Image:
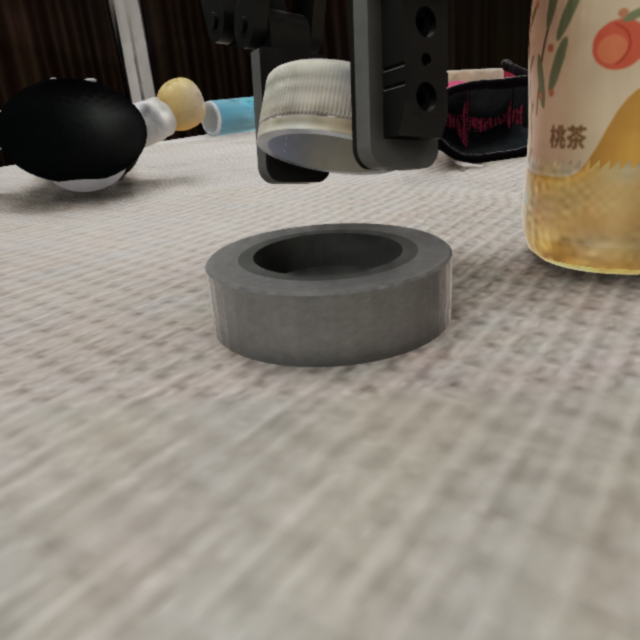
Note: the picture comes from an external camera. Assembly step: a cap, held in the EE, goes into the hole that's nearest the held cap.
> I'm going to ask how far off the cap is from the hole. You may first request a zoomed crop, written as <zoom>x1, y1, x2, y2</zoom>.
<zoom>200, 30, 500, 330</zoom>
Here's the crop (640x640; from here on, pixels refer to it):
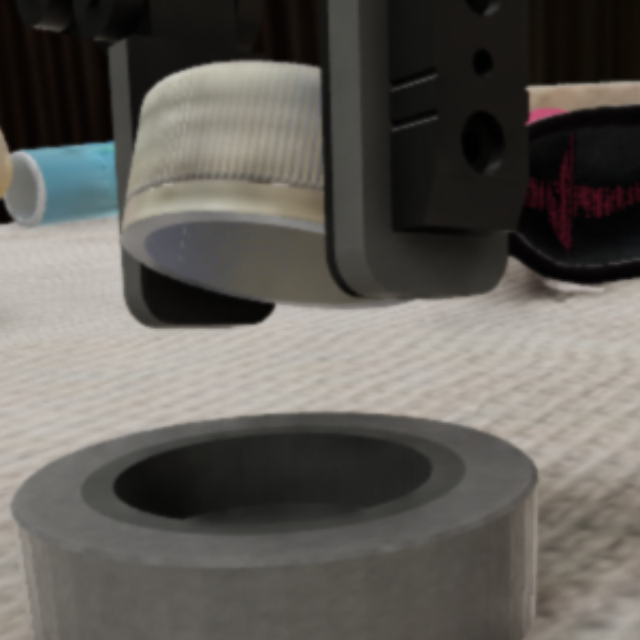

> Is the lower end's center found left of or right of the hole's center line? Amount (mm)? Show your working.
Lower end at (276, 266), hole at (272, 473)
Gap along the axis ≈ 26.0 mm
Pushed straight in, it lands at (288, 464)
Its miss has a component of 16.3 px right
Scale that way ≈ 7.51 px/mm
Offset = 16.3 / 7.51 = 2.2 mm
Answer: right, 2.2 mm

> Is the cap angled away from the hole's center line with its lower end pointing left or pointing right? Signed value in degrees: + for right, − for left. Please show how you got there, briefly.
Lower end at (276, 266)
10 mm back along its center line: (288, 188)
If it were straight, that would be at (272, 183)
The difference has a component of 15.9 px right
At about 7.98 px/mm, that's 15.9 / 7.98 = 2.0 mm
Its top leans asin(2.0 / 10) = 12° that way, so its lower end points left
Answer: -12

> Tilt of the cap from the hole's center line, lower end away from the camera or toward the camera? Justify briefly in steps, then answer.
If it were straight, the cap would be seen about 83° from end-on
It's seen about 105° from end-on
Its top leans 105 - 83 = 22° away from the camera, so its lower end points toward the camera
Answer: toward

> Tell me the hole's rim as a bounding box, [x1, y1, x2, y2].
[113, 432, 432, 522]

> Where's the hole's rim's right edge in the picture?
(431, 463)

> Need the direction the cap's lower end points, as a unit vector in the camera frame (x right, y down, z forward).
[-0.14, 0.99, 0.00]

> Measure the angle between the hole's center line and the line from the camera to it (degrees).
74 degrees
